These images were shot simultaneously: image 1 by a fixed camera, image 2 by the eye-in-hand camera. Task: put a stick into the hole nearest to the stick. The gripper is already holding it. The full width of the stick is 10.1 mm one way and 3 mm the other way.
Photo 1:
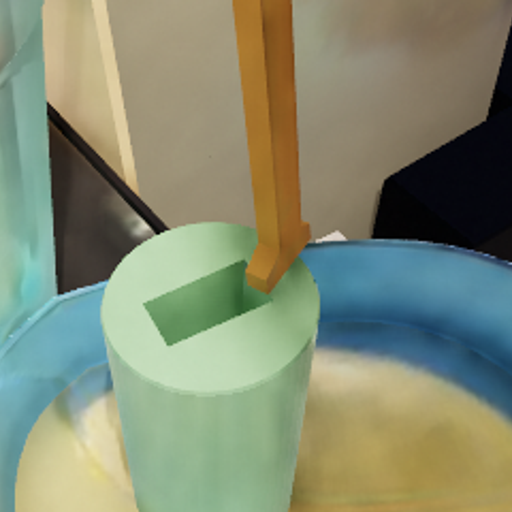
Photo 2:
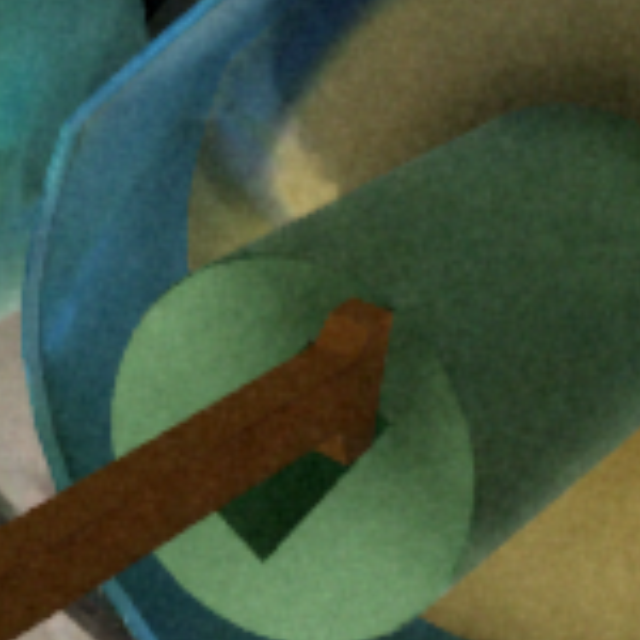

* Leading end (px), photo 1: [279, 262]
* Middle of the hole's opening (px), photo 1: [206, 302]
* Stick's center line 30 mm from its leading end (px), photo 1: [264, 82]
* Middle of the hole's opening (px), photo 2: [286, 452]
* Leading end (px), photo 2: [362, 372]
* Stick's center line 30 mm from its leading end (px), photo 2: [117, 523]
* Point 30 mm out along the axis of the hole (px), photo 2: [76, 591]
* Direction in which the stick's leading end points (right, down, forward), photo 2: [0.58, -0.17, 0.80]
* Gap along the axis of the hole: 2.6 mm
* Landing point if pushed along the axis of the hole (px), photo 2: [378, 363]
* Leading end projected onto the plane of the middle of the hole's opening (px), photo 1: [278, 274]
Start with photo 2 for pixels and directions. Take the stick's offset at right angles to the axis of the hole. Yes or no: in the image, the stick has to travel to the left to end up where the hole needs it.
Yes
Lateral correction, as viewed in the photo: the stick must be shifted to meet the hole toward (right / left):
Left
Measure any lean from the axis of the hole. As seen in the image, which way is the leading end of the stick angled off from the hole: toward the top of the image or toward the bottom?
top
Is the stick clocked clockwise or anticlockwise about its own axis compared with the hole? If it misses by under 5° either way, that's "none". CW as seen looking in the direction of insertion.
Anticlockwise
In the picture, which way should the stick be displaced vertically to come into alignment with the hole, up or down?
Down
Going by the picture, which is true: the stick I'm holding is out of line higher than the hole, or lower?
higher
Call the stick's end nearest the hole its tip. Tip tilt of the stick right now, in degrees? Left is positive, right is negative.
-5°
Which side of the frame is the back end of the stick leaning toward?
Left
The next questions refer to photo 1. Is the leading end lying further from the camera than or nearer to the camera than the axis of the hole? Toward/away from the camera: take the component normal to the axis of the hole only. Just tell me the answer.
Further
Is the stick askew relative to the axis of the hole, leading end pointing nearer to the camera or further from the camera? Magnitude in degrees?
Further, 1°
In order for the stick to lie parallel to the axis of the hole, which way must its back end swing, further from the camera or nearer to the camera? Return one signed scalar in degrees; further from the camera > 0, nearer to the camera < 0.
1
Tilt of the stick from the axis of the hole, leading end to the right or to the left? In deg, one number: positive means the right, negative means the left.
6
